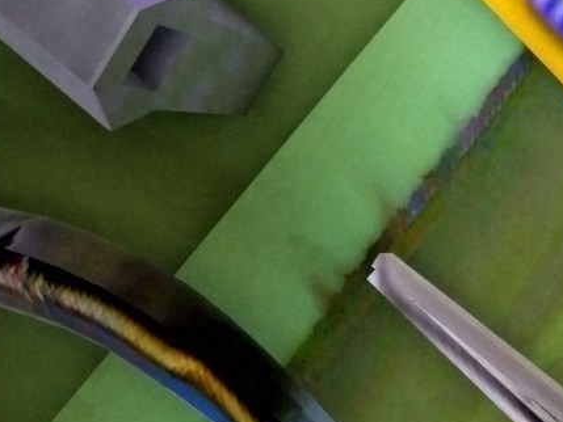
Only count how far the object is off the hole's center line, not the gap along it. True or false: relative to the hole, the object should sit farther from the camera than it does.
False
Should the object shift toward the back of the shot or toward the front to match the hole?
Toward the front
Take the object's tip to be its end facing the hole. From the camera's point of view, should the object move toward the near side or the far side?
Toward the near side.
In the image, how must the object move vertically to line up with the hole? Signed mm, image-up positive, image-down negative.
+1.7 mm
